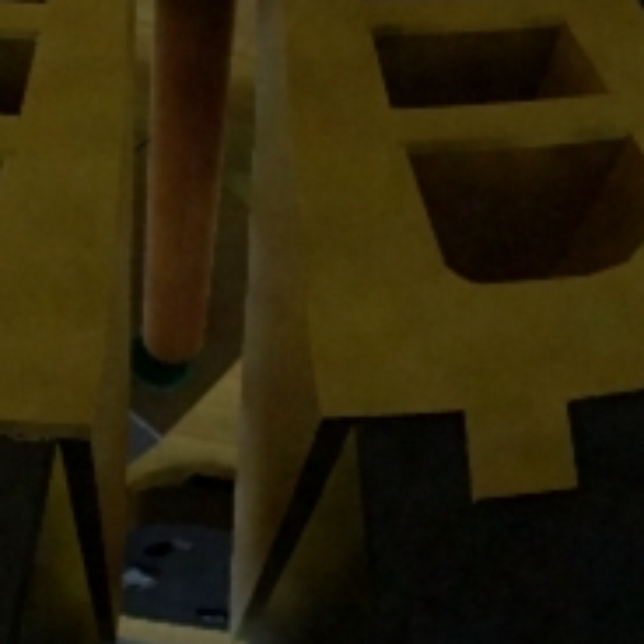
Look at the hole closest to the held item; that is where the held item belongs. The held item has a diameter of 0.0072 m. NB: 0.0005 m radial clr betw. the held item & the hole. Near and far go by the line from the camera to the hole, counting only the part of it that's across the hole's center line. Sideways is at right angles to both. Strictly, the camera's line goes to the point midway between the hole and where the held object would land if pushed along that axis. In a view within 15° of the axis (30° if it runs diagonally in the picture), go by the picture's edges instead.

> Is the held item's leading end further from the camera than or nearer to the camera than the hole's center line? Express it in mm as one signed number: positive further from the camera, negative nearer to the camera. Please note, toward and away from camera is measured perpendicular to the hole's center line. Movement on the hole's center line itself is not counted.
0

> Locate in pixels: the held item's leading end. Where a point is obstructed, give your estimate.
[172, 344]

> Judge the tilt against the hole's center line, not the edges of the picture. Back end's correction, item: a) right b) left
a

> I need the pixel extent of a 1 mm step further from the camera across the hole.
6.0

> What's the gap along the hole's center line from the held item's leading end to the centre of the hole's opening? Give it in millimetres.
5 mm

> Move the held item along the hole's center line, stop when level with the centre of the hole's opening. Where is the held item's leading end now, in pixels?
[155, 359]

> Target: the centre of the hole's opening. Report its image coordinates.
[157, 359]

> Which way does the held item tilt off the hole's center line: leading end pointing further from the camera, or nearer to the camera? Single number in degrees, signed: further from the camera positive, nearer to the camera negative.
19

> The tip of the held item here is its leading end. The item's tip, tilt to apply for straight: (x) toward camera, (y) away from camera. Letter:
x

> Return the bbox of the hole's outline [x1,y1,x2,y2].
[126, 332, 187, 387]

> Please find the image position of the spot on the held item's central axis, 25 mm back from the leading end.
[179, 248]

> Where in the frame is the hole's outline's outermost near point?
[138, 376]

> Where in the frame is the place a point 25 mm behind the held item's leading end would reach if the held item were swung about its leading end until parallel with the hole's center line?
[275, 244]

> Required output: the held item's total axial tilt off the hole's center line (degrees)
25
